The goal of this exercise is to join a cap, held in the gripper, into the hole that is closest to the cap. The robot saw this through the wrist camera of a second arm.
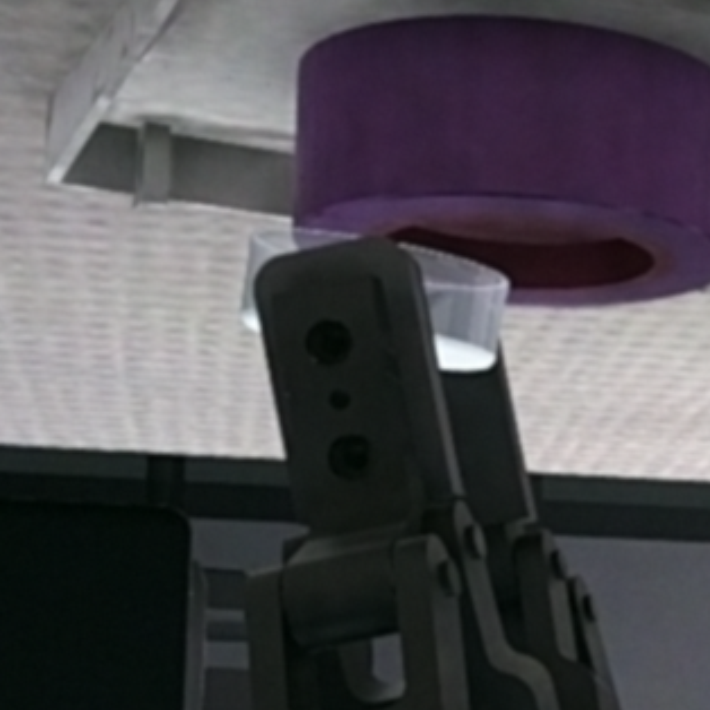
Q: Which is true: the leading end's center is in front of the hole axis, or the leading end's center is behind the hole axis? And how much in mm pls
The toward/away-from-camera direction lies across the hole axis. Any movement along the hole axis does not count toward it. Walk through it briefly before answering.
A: Leading end at (381, 259), hole at (517, 256)
Gap along the axis ≈ 6.6 mm
Pushed straight in, it lands at (382, 216)
Its miss has a component of 31.2 px toward the viewer
Scale that way ≈ 1.68 px/mm
Offset = 31.2 / 1.68 = 18.6 mm
So: 18.6 mm in front
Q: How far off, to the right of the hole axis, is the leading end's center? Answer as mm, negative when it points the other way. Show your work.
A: Leading end at (381, 259), hole at (517, 256)
Gap along the axis ≈ 6.6 mm
Pushed straight in, it lands at (382, 216)
Its miss has a component of 135.5 px to the left
Scale that way ≈ 6.73 px/mm
Offset = 135.5 / 6.73 = 20.1 mm
So: -20.1
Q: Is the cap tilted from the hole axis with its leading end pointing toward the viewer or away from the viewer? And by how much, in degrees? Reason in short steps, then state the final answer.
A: If it were straight, the cap would be seen about 76° from end-on
It's seen about 82° from end-on
Its rear end leans 82 - 76 = 6° away from the viewer, so its leading end points toward the viewer
So: 6° toward
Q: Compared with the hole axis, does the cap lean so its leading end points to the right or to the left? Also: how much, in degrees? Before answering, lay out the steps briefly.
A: Leading end at (381, 259)
10 mm back along its center line: (371, 325)
If it were straight, that would be at (379, 325)
The difference has a component of 8.6 px to the left
At about 7.01 px/mm, that's 8.6 / 7.01 = 1.2 mm
Its rear end leans asin(1.2 / 10) = 7° that way, so its leading end points to the right
So: 7° right
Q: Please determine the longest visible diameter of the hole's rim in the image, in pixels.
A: 279
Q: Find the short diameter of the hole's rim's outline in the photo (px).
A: 69
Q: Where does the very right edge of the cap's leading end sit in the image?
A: (509, 282)
